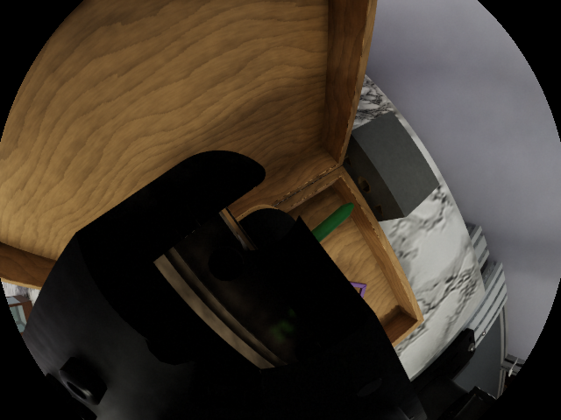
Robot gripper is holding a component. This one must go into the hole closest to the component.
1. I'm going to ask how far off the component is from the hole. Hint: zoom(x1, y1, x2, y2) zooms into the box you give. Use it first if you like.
zoom(300, 170, 400, 270)
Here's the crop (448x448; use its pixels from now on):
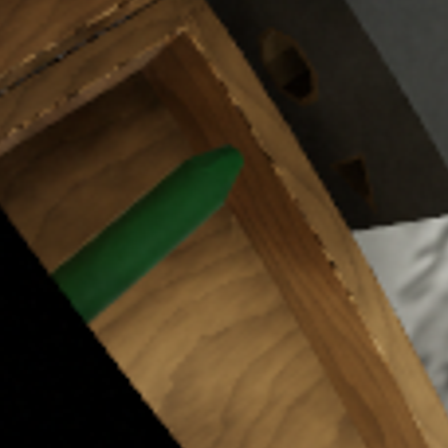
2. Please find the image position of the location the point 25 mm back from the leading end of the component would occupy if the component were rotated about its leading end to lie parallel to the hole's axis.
[102, 243]
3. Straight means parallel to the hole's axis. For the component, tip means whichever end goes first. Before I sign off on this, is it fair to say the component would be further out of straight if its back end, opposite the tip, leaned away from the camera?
No
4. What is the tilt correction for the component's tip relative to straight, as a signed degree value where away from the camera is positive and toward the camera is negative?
-8°
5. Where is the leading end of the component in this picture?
[234, 153]
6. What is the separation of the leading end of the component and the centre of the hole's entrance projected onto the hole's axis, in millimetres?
16 mm
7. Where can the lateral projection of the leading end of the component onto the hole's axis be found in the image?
[213, 117]
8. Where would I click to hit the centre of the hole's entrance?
[287, 67]
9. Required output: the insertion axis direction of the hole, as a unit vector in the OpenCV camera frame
[0.85, -0.53, 0.09]
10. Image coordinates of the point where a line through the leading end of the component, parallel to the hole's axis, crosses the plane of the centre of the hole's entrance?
[307, 102]
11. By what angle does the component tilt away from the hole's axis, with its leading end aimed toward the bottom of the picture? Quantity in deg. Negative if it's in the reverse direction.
-6
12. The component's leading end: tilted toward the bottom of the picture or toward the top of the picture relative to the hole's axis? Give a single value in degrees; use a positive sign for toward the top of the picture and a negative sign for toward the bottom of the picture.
+6
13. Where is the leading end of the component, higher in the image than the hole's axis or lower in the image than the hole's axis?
lower
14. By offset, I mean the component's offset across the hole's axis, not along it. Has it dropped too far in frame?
Yes
